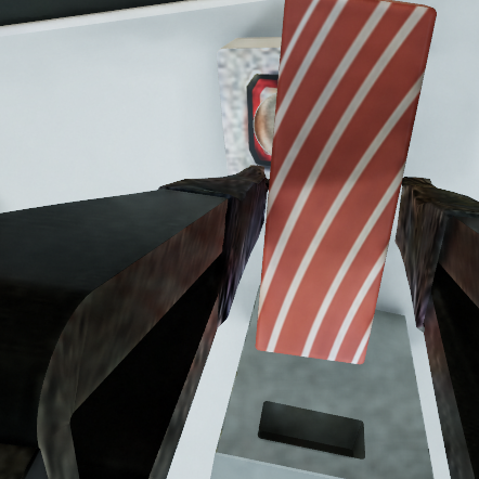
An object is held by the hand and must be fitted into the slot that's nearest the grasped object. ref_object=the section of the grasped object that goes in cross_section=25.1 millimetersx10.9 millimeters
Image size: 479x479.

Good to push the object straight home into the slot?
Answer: No. Tilt the object's back end 5.0° right, pivoting on its leading end. Shift the object 6 mm right and 1 mm towards the camera. Then slide it straight in.
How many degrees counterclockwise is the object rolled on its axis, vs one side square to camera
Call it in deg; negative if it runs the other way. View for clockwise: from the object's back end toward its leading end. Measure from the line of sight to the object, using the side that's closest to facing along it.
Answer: 2.0
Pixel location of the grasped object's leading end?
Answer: (310, 344)
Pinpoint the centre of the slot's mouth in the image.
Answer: (312, 429)
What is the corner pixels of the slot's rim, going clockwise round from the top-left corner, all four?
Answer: (263, 400), (363, 420), (365, 460), (256, 437)
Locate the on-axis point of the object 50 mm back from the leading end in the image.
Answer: (341, 138)
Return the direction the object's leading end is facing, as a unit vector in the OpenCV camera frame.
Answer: [-0.11, 0.89, 0.45]
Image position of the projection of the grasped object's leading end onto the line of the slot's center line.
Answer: (334, 354)
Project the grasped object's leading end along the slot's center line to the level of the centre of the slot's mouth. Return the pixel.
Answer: (290, 419)
